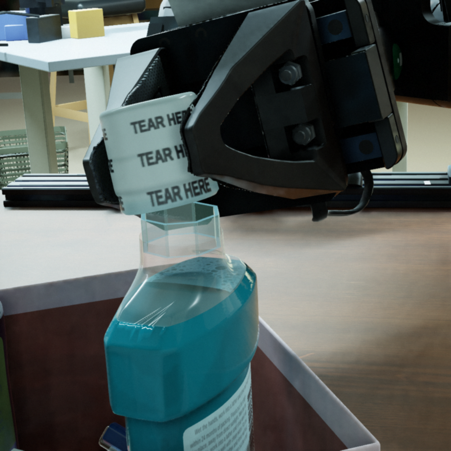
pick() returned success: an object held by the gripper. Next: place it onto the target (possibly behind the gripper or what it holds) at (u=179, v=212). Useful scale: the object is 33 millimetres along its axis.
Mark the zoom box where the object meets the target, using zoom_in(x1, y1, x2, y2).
zoom_in(10, 60, 220, 270)
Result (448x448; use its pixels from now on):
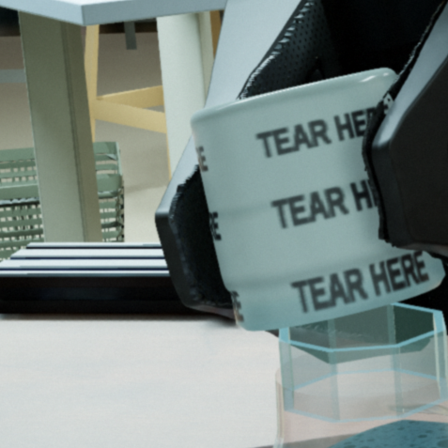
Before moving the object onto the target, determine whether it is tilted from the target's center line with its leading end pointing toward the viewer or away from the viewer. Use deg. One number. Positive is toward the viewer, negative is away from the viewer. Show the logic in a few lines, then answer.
If it were straight, the object would be seen about 75° from end-on
It's seen about 84° from end-on
Its tail end leans 84 - 75 = 9° away from the viewer, so its leading end points toward the viewer
So: 9
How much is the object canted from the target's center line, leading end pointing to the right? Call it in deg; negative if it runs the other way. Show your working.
Leading end at (342, 306)
30 mm back along its center line: (295, 106)
If it were straight, that would be at (328, 104)
The difference has a component of 33.6 px to the left
At about 6.93 px/mm, that's 33.6 / 6.93 = 4.8 mm
Its tail end leans asin(4.8 / 30) = 9° that way, so its leading end points to the right
So: 9
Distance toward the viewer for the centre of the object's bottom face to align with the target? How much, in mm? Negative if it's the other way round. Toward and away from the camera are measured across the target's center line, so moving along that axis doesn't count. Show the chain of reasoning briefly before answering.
Leading end at (342, 306), target at (361, 325)
Gap along the axis ≈ 4.0 mm
Pushed straight on, it lands at (344, 331)
Its miss has a component of 4.8 px toward the viewer
Scale that way ≈ 1.87 px/mm
Offset = 4.8 / 1.87 = 2.6 mm
So: -2.6
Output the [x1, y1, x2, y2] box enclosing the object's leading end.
[238, 280, 447, 333]
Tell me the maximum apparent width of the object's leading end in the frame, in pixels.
214
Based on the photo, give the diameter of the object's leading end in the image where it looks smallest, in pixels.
21
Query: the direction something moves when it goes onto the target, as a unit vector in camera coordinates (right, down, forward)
[0.05, 0.95, 0.29]
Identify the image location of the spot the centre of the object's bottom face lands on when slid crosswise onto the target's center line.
(360, 300)
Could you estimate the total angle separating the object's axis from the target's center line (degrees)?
13
